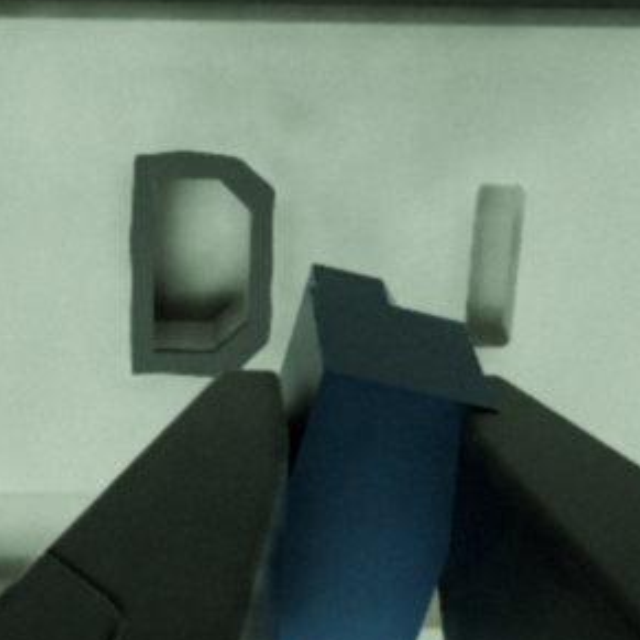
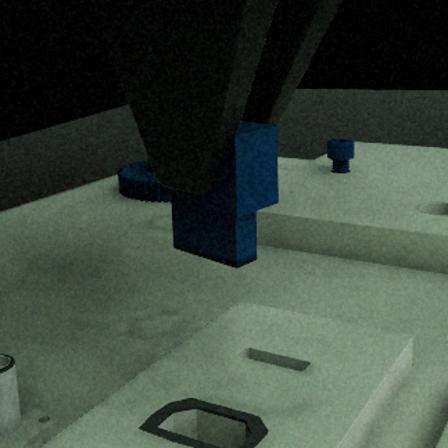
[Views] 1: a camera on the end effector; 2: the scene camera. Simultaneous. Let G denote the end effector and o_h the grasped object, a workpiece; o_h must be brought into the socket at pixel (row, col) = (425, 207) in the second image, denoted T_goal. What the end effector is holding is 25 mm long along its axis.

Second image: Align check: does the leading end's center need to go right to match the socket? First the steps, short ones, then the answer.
Leading end at (219, 251), socket at (207, 425)
Gap along the axis ≈ 31.7 mm
Pushed straight in, it lands at (225, 396)
Its miss has a component of 19.1 px right
Scale that way ≈ 5.02 px/mm
Offset = 19.1 / 5.02 = 3.8 mm
So: No
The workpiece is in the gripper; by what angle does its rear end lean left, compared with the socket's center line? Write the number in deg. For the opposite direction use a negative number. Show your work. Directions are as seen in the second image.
Leading end at (219, 251)
10 mm back along its center line: (218, 202)
If it were straight, that would be at (218, 202)
The difference has a component of 0.0 px left
At about 5.18 px/mm, that's 0.0 / 5.18 = 0.0 mm
Its rear end leans asin(0.0 / 10) = 0° that way
So: 0
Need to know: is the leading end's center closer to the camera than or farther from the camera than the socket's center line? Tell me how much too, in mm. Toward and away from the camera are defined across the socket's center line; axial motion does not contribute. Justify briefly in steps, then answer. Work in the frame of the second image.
The second image: leading end at (219, 251), socket at (207, 425)
The first image: leading end at (336, 375), socket at (201, 268)
Let g be the gap along the axis, d the offset away from the second image's camera, and s the offset to the right in the second image
s ≈ 3.8 mm
In the second image it looks 31.9 mm out along the axis: 0.84 g + 0.54 d - 0.01 s = 31.9
In the first image it looks 10.4 mm across the axis (right is positive): 0.87 d + 0.49 s = 10.4
Solving: g = 31.7 mm, d = 9.8 mm
So: Farther, 9.8 mm
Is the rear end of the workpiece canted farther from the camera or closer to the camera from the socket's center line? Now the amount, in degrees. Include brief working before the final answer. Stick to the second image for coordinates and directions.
Leading end at (219, 251)
10 mm back along its center line: (218, 202)
If it were straight, that would be at (218, 202)
The difference has a component of 0.3 px closer to the camera
At about 1.37 px/mm, that's 0.3 / 1.37 = 0.2 mm
Its rear end leans asin(0.2 / 10) = 1° that way, so its leading end points farther from the camera
So: Closer, 1°
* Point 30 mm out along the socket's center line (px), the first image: (206, 389)
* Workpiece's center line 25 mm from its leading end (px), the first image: (364, 529)
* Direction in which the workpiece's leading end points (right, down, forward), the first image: [0.03, -0.39, 0.92]
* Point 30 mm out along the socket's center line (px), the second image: (200, 279)
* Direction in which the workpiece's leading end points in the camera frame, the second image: [0.02, 0.97, 0.24]
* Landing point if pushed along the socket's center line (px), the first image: (306, 248)
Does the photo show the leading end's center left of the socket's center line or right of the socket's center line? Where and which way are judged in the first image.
Right
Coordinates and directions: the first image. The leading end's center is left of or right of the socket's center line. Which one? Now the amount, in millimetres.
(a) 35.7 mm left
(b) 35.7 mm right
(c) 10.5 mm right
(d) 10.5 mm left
c
